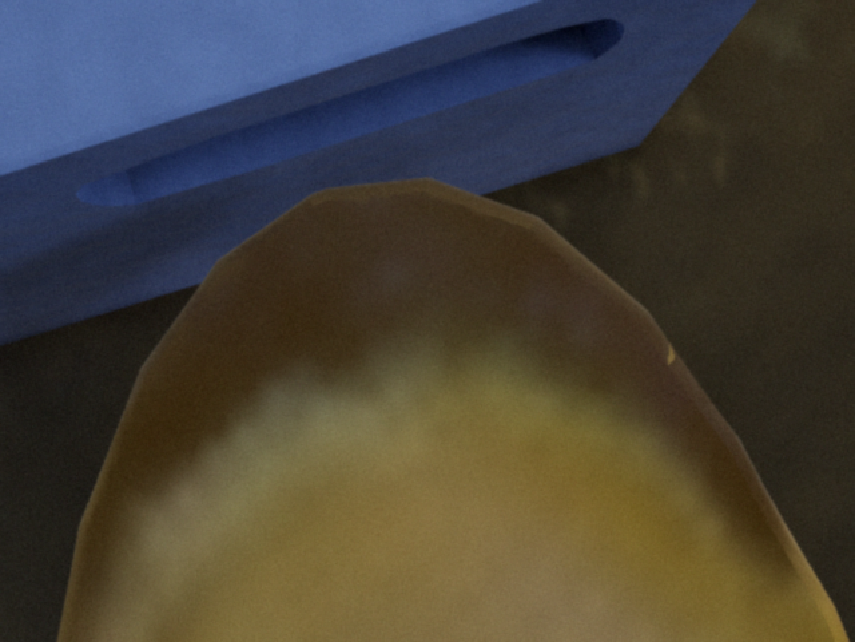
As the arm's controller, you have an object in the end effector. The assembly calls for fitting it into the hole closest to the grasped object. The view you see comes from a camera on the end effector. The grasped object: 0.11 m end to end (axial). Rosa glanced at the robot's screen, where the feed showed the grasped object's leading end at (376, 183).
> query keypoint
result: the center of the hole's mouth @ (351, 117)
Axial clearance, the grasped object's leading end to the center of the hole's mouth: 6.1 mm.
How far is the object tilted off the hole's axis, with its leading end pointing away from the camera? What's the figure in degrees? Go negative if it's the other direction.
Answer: 0
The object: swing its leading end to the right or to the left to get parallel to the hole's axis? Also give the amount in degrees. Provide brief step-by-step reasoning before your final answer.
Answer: Leading end at (376, 183)
30 mm back along its center line: (415, 571)
If it were straight, that would be at (490, 556)
The difference has a component of 75.7 px to the left
At about 13.04 px/mm, that's 75.7 / 13.04 = 5.8 mm
Its back end leans asin(5.8 / 30) = 11° that way, so its leading end points to the right
So: 11° left
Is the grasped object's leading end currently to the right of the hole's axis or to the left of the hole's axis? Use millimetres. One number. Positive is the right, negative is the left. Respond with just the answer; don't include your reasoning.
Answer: 0.4
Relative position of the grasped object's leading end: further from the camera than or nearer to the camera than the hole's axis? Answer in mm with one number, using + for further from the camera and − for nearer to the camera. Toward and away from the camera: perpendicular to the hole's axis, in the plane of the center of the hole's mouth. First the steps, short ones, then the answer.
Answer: Leading end at (376, 183), hole at (351, 117)
Gap along the axis ≈ 6.1 mm
Pushed straight in, it lands at (353, 108)
Its miss has a component of 8.3 px nearer to the camera
Scale that way ≈ 3.21 px/mm
Offset = 8.3 / 3.21 = 2.6 mm
So: -2.6
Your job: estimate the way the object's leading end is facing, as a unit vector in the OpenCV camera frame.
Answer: [-0.10, -0.99, 0.03]
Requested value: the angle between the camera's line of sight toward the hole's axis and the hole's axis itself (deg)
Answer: 76
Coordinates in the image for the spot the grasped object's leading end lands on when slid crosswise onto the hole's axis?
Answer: (373, 190)
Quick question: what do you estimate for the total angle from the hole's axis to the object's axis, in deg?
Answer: 11
